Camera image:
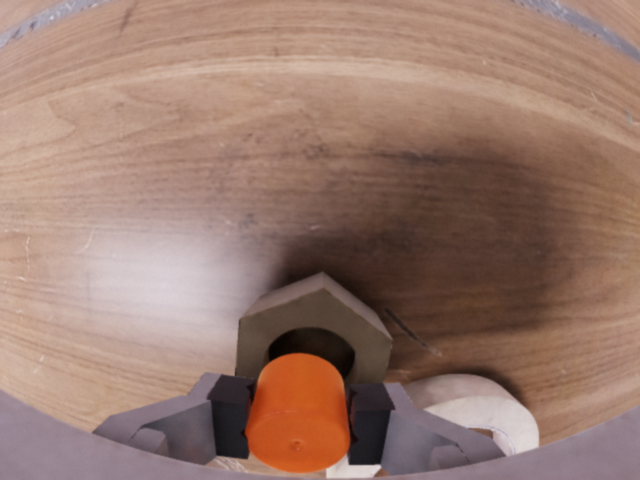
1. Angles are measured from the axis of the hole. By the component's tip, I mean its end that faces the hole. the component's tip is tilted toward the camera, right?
yes
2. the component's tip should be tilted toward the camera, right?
no
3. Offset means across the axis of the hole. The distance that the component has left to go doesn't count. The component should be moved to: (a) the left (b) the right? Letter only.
b
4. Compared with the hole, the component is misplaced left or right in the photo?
Left
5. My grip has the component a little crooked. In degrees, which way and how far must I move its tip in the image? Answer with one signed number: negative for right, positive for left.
-2°
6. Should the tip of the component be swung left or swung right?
It should be swung right.
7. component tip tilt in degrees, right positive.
-2
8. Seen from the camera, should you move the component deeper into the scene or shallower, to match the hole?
Shallower
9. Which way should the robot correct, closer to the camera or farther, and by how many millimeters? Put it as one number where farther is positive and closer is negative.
-2.2 mm
